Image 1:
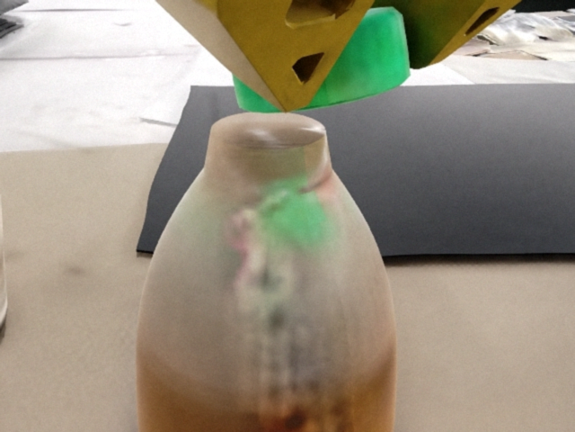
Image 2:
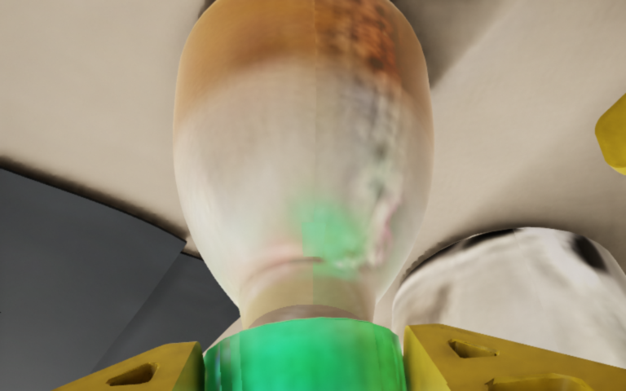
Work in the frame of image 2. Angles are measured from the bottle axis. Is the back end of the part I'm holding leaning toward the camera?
No.
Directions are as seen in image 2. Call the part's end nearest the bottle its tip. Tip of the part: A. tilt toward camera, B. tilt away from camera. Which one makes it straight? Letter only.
B
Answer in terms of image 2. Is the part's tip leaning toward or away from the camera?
It's leaning toward the camera.
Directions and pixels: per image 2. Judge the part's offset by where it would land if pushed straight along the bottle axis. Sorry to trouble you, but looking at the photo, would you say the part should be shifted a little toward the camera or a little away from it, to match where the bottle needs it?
away
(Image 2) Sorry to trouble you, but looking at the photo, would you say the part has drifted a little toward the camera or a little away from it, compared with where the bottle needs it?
toward
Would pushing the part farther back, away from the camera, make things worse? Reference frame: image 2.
No
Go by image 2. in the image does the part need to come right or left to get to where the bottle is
right
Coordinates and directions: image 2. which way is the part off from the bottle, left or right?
left
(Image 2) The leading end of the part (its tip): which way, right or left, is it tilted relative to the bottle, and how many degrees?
Left, 4°
